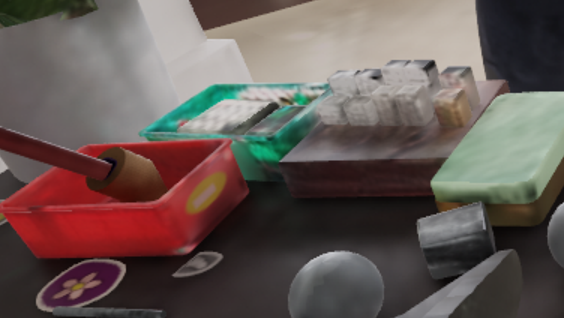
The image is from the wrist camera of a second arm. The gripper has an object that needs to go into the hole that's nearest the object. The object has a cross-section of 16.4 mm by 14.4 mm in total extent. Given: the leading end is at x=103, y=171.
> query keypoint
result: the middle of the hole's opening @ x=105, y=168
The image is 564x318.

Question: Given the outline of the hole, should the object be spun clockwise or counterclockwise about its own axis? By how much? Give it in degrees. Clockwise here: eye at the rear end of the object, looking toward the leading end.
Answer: Can't tell exactly from this view: somewhere between 18 degrees clockwise and 10 degrees counterclockwise. I'd look again from closer, or from another side.

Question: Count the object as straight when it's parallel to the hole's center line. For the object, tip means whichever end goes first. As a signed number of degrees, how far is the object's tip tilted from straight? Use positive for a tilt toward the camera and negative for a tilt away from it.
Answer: +6°

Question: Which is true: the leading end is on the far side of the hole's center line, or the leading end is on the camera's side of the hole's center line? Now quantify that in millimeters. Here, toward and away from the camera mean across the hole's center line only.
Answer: 4.4 mm to the camera's side

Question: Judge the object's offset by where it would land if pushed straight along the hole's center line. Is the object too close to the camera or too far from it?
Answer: Too close

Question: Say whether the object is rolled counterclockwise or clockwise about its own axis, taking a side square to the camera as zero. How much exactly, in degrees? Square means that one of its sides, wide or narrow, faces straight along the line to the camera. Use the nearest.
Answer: Hard to tell from this view: probably between 22 degrees clockwise and 6 degrees counterclockwise. I'd look again from closer, or from another side.

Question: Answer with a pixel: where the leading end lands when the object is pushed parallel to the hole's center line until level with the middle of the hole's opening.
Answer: x=106, y=172
